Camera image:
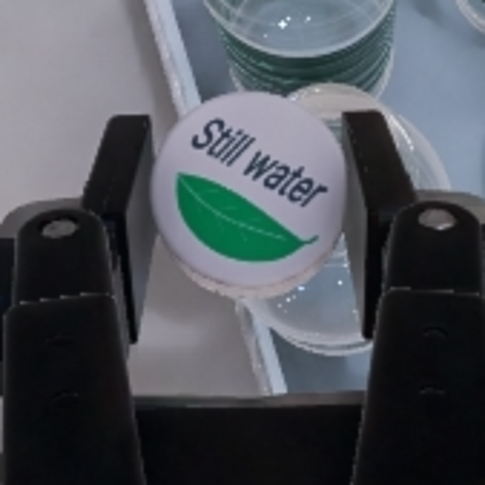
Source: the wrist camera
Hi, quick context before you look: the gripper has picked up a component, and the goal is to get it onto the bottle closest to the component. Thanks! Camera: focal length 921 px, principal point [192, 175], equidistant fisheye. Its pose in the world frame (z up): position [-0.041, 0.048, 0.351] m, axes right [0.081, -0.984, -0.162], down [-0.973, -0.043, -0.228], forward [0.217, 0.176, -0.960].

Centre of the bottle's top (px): [328, 148]
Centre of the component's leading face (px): [250, 203]
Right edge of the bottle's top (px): [400, 145]
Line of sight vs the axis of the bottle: 14.8 deg
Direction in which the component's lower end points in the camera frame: [0.07, 0.21, 0.98]
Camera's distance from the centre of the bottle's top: 16.6 cm
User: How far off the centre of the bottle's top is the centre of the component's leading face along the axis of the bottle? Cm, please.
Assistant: Hard to tell when looking along the axis: roughly 0.00 to 1.70 cm. A side view would help.
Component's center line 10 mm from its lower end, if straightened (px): [244, 191]
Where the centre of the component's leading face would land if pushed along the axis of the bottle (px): [254, 210]
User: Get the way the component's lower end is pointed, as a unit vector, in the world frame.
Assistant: [0.02, 0.09, -1.00]
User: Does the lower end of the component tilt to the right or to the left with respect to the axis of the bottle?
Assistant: Left
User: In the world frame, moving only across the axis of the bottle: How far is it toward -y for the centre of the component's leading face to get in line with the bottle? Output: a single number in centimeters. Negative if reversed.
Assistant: 1.27
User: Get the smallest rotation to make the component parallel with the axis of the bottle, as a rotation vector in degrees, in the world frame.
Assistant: [-5, 1, 0]
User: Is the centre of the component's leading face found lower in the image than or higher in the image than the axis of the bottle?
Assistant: Lower
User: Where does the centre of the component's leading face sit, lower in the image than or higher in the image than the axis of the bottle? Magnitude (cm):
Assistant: 1.09 cm lower
